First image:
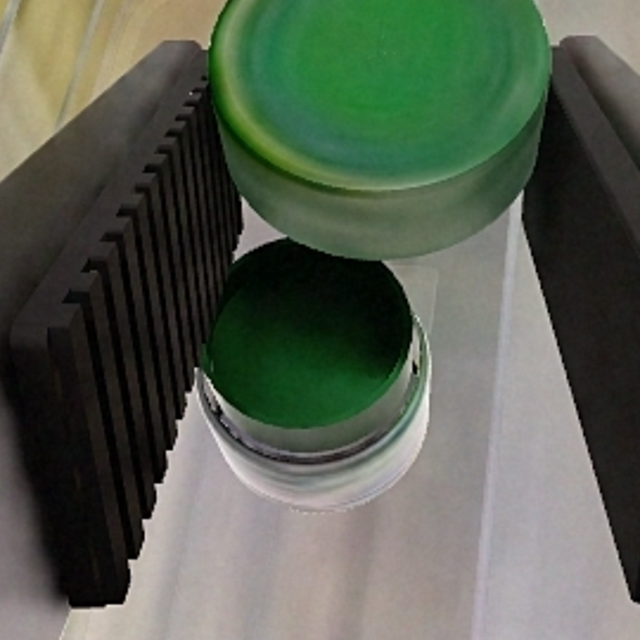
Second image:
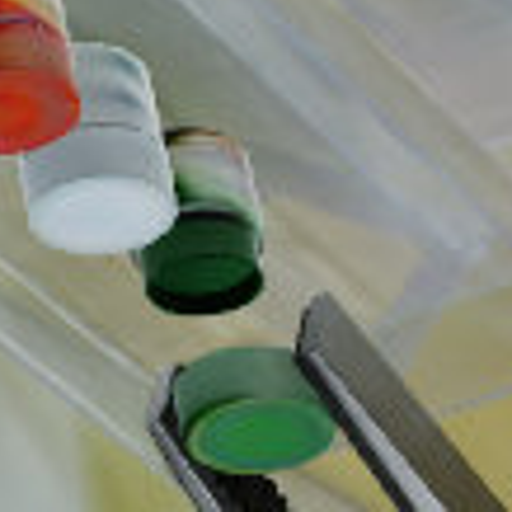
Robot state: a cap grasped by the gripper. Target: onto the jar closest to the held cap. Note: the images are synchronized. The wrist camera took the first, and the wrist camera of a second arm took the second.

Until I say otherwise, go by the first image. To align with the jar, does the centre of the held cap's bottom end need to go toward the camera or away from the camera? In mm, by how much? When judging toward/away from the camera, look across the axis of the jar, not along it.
Toward, 7.8 mm
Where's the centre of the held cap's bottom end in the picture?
[381, 126]
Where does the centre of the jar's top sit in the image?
[304, 327]
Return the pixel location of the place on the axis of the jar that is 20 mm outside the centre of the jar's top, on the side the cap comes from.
[287, 247]
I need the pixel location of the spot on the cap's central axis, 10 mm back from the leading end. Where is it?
[379, 60]
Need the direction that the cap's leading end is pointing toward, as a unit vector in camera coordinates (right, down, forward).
[0.02, 0.43, 0.90]
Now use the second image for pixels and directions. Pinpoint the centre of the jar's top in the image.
[204, 285]
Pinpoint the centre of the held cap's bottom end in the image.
[248, 383]
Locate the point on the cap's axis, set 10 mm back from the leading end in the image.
[258, 429]
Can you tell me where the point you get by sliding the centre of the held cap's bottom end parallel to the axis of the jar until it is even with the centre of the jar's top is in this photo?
[218, 254]
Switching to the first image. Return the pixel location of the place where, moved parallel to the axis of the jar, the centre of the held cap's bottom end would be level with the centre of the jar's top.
[387, 265]
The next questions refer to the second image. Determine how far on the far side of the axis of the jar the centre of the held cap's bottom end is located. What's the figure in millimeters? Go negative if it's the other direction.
-13.2
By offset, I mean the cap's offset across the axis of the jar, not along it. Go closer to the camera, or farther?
Farther.
